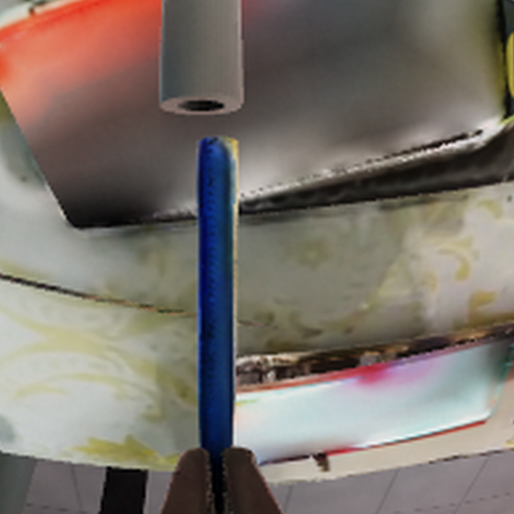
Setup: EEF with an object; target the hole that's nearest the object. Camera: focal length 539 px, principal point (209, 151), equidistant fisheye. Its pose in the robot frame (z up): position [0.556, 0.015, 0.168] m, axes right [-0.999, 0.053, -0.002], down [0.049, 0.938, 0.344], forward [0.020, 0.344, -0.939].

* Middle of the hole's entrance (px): (201, 106)
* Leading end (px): (217, 143)
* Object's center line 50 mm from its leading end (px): (216, 397)
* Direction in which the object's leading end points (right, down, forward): [0.01, -0.94, 0.33]
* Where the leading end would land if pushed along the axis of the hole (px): (217, 105)
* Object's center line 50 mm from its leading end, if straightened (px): (218, 388)
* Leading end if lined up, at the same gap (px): (201, 143)
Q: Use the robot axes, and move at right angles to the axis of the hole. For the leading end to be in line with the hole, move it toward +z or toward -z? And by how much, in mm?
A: Hard to tell from this view: somewhere between 3 mm -z and 8 mm +z. I'd look again from closer, or from another side.
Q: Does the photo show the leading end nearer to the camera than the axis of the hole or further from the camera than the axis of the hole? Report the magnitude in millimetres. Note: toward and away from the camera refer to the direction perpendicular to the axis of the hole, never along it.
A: Can't tell exactly from this view: probably between 5 mm nearer and 6 mm further. I'd look again from closer, or from another side.
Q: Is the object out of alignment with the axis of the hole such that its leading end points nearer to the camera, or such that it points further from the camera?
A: Further
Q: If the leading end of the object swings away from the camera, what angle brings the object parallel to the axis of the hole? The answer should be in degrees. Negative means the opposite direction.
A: -11
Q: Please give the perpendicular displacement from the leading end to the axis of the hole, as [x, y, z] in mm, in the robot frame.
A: [3.3, -0.1, -0.1]
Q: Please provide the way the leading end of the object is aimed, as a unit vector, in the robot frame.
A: [-0.05, -0.77, -0.63]
